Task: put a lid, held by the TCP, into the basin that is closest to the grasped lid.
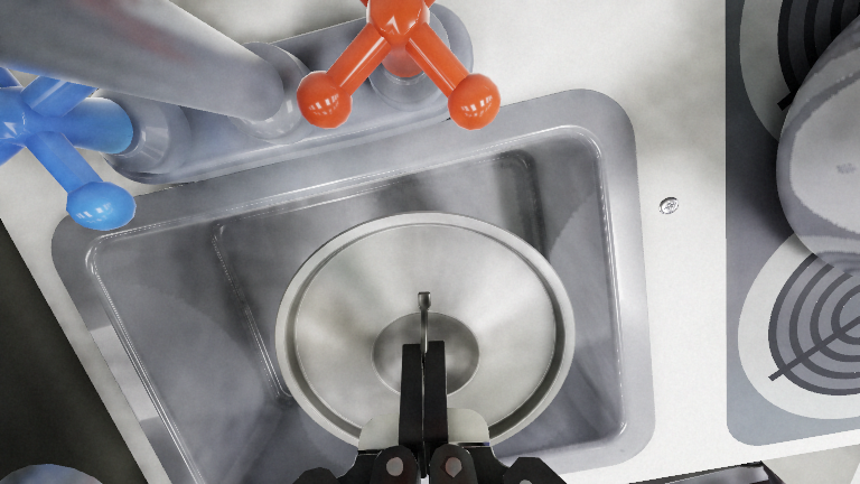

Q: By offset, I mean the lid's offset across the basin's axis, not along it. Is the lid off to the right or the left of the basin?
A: It's off to the right.
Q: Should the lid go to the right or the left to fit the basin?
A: It should go to the left.
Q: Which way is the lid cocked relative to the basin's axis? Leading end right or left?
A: left
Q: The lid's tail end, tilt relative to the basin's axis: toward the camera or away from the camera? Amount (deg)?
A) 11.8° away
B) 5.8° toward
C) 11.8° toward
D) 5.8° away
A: D
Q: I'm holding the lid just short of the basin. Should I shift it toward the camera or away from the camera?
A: I should shift it away from the camera.
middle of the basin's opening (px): [374, 350]
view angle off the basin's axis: 34.0°
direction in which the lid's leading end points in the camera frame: [-0.02, -0.35, 0.94]
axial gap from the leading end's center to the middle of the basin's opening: 11.0 mm
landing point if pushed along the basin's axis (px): [426, 329]
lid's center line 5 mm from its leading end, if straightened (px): [426, 349]
